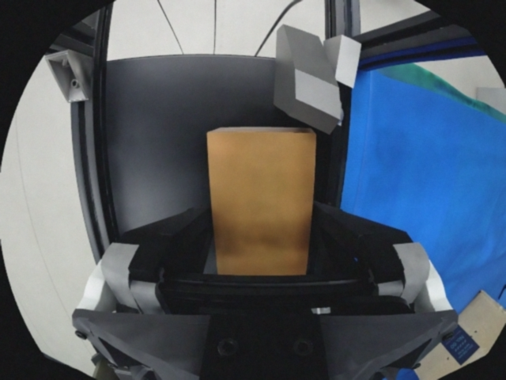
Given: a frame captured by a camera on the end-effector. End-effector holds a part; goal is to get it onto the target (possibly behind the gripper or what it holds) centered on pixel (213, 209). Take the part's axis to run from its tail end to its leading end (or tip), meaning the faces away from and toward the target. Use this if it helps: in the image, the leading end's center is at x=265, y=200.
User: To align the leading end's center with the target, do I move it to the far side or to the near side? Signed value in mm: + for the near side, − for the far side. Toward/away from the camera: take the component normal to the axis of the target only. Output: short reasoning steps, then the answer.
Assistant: Leading end at x=265, y=200, target at x=213, y=209
Gap along the axis ≈ 7.8 mm
Pushed straight on, it lands at x=263, y=196
Its miss has a component of 4.3 px to the near side
Scale that way ≈ 1.25 px/mm
Offset = 4.3 / 1.25 = 3.4 mm
Answer: -3.4
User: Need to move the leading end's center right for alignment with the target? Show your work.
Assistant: Leading end at x=265, y=200, target at x=213, y=209
Gap along the axis ≈ 7.8 mm
Pushed straight on, it lands at x=263, y=196
Its miss has a component of 51.6 px right
Scale that way ≈ 1.34 px/mm
Offset = 51.6 / 1.34 = 38.5 mm
Answer: No
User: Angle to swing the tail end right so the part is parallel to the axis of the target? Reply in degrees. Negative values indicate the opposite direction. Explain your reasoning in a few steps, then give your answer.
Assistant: Leading end at x=265, y=200
20 mm back along its center line: x=265, y=211
If it were straight, that would be at x=270, y=211
The difference has a component of 4.7 px left
At about 1.54 px/mm, that's 4.7 / 1.54 = 3.1 mm
Its tail end leans asin(3.1 / 20) = 9° that way, so its leading end points right
Answer: 9
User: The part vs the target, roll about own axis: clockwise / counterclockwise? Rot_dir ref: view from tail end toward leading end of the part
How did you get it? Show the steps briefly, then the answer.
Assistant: Across its leading end, its midline runs from x=222, y=200 to x=307, y=200
Matched to the target, that would run from x=222, y=198 to x=307, y=202
So it's rolled about 3° counterclockwise
Answer: Counterclockwise
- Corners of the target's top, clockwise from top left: x=107, y=60, x=326, y=62, x=297, y=309, x=140, y=311
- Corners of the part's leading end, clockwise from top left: x=219, y=127, x=310, y=127, x=301, y=259, x=226, y=259
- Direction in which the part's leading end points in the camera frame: [0.03, -0.32, 0.95]
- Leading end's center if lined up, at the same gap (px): x=213, y=213
